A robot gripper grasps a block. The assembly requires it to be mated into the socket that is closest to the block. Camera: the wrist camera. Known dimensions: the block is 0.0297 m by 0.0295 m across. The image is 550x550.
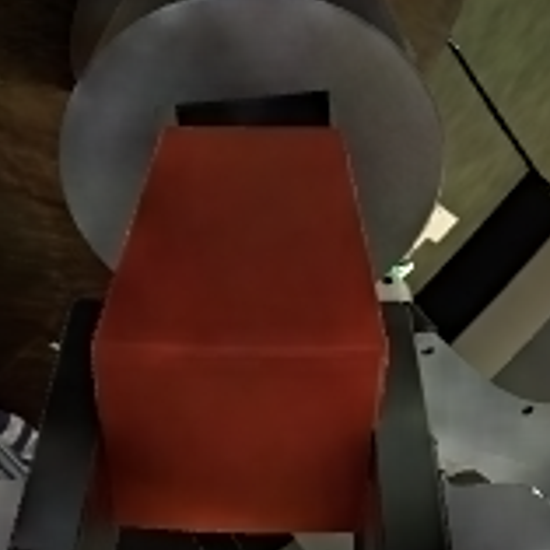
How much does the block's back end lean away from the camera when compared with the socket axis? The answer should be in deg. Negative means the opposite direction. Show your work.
If it were straight, the block would be seen about 32° from end-on
It's seen about 28° from end-on
Its back end leans 32 - 28 = 4° nearer to the camera, so its leading end points further from the camera
So: -4
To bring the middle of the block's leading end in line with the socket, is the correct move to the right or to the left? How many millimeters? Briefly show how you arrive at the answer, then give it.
Leading end at [251, 204], socket at [251, 176]
Gap along the axis ≈ 13.2 mm
Pushed straight in, it lands at [252, 166]
Its miss has a component of 0.8 px to the right
Scale that way ≈ 5.47 px/mm
Offset = 0.8 / 5.47 = 0.1 mm
So: 0.1 mm left
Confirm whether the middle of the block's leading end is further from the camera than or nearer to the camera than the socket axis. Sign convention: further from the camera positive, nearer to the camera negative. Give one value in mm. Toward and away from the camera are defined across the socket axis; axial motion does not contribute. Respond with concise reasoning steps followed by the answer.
Leading end at [251, 204], socket at [251, 176]
Gap along the axis ≈ 13.2 mm
Pushed straight in, it lands at [252, 166]
Its miss has a component of 10.0 px nearer to the camera
Scale that way ≈ 4.65 px/mm
Offset = 10.0 / 4.65 = 2.2 mm
So: -2.2
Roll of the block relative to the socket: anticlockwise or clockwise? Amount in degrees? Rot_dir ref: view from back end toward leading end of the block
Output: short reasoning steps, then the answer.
Across its leading end, its midline runs from [163, 202] to [338, 205]
Matched to the socket, that would run from [164, 210] to [338, 196]
So it's rolled about 6° clockwise
So: 6 degrees clockwise
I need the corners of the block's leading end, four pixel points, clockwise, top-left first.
[161, 122], [343, 125], [334, 278], [165, 274]
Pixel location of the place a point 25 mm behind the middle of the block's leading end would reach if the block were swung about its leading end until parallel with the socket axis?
[247, 296]
